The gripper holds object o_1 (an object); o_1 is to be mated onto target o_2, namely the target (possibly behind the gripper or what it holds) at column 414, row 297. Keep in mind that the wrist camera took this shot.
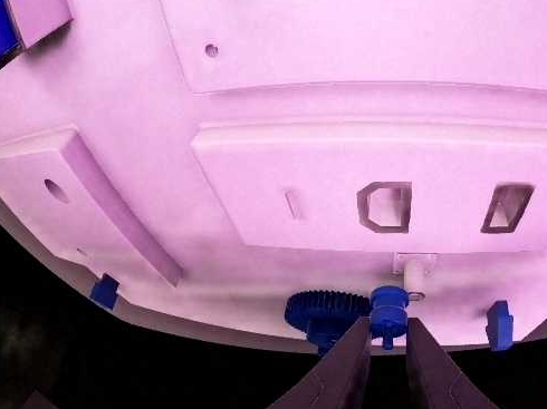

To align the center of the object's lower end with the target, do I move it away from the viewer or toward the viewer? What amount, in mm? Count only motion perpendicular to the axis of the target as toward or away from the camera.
6.0 mm away
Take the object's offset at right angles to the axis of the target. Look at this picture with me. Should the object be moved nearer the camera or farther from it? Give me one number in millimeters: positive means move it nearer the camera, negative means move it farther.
-6.0 mm
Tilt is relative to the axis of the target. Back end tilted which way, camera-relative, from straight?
Toward the camera.
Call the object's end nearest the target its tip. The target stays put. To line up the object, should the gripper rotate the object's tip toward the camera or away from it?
Rotate the tip 12° toward the camera.
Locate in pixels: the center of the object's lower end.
(389,295)
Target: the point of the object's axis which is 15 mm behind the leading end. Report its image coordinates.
(388,330)
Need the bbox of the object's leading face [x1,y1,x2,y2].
[370, 284, 409, 306]
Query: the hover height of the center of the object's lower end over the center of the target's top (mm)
2.1
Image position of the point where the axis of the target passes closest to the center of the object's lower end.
(414,302)
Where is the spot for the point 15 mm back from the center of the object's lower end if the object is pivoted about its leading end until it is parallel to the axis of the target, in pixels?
(388,333)
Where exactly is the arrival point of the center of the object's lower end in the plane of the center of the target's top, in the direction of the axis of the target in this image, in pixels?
(389,290)
